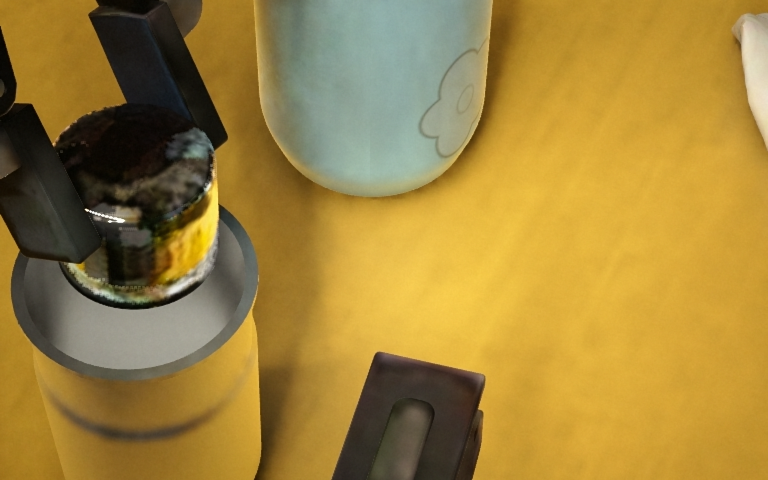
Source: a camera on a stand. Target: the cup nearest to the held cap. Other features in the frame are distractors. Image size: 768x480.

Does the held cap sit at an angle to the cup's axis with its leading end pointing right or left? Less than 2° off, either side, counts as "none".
none
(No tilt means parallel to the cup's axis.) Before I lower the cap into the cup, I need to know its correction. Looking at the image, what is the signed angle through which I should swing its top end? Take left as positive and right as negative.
2°
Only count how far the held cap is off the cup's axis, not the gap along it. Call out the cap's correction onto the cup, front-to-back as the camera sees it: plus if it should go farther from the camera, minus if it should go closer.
-3 mm
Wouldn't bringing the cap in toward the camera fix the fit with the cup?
Yes
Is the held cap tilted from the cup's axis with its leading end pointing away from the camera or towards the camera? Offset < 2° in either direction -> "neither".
towards
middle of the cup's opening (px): (135, 279)
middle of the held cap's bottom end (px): (138, 248)
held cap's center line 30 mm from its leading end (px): (128, 159)
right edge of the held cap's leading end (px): (218, 237)
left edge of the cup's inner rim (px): (24, 297)
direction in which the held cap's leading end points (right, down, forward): [-0.03, 0.65, 0.76]
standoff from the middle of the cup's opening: 7 mm
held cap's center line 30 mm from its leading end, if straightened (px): (126, 165)
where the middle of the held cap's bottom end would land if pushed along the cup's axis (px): (141, 266)
